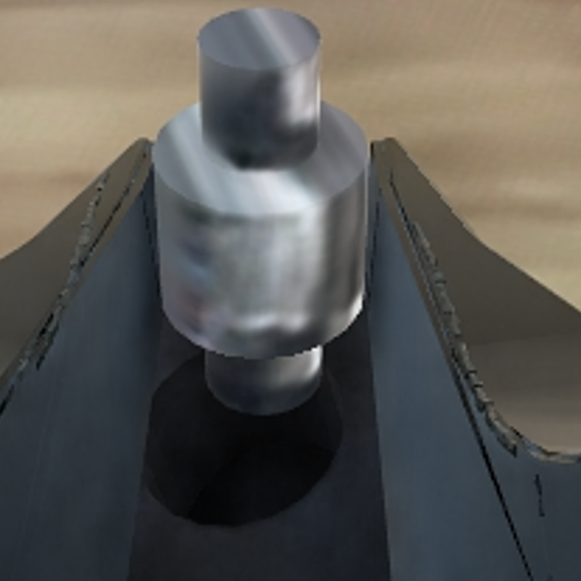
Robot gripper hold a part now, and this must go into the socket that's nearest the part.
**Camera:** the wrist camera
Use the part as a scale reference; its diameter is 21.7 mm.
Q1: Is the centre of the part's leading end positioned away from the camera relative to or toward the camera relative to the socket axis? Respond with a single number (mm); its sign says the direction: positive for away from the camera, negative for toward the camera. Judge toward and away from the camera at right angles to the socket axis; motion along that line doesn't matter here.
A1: 2.3
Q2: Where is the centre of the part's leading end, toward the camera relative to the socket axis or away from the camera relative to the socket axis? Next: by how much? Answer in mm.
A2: Away, 2.3 mm
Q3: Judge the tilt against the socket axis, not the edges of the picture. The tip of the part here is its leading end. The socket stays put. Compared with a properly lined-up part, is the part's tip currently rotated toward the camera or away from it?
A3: The tip is rotated 7° toward the camera.
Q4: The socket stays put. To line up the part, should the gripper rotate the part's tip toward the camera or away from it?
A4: Rotate the tip 7° away from the camera.
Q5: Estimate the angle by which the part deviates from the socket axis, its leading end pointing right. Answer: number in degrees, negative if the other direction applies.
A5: -14
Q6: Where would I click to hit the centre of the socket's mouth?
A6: (239, 427)
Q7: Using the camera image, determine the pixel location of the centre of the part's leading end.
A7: (263, 372)
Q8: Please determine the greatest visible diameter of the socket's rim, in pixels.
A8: 217 px
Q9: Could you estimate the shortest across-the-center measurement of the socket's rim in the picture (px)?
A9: 178 px
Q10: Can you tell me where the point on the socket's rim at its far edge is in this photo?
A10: (211, 346)
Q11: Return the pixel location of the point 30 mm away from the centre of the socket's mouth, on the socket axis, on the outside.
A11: (172, 253)
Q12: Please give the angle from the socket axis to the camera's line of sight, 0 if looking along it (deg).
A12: 36 degrees
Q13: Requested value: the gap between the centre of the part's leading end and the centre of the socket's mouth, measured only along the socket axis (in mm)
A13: 4.5 mm
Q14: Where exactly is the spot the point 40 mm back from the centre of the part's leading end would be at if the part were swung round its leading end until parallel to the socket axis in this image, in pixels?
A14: (174, 119)
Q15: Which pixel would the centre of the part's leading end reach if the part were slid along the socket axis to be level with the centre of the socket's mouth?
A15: (272, 395)
